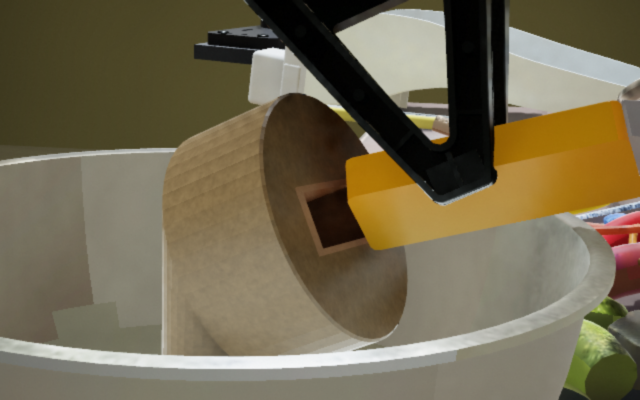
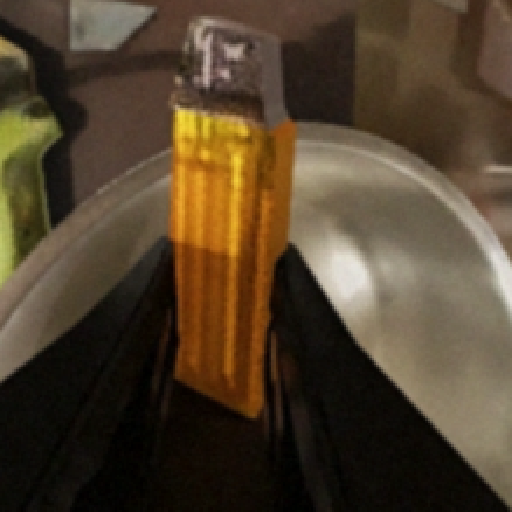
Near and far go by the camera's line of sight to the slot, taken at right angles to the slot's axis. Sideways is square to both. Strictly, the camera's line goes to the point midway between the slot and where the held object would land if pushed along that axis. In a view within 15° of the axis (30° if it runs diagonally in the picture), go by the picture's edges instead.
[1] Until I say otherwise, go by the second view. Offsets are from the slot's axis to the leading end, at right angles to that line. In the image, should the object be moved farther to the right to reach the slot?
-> Yes

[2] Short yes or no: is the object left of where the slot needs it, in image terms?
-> Yes

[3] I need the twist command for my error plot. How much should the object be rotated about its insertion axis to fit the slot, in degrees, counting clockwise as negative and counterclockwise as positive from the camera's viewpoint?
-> 34°

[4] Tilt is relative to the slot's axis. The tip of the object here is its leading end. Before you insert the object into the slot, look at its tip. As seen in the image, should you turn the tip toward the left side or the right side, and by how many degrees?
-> The left side, 14 degrees

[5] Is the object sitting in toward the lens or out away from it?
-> in

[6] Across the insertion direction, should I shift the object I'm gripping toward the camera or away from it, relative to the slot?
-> I should shift it away from the camera.

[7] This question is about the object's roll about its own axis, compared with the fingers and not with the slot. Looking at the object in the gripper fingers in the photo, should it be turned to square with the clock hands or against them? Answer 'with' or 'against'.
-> against

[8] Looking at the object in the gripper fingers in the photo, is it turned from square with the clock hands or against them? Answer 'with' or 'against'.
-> with

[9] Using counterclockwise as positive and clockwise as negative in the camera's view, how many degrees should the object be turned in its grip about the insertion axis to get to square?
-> +26°
